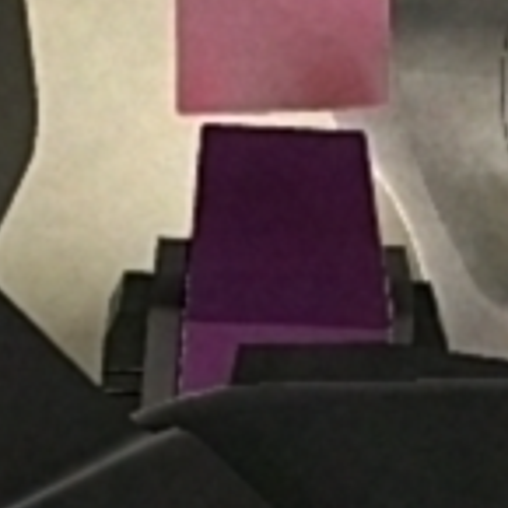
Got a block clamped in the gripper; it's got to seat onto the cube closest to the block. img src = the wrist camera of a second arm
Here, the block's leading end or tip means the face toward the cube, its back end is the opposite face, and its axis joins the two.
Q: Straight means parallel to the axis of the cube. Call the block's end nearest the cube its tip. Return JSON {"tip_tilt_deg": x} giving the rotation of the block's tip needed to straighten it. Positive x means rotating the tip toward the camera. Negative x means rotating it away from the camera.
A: {"tip_tilt_deg": -18}
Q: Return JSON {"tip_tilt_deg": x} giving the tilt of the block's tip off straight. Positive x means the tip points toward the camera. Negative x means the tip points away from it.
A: {"tip_tilt_deg": 18}
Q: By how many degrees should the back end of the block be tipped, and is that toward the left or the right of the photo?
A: 6°, toward the right.
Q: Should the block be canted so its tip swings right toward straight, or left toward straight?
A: Left
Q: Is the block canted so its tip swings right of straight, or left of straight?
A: Right
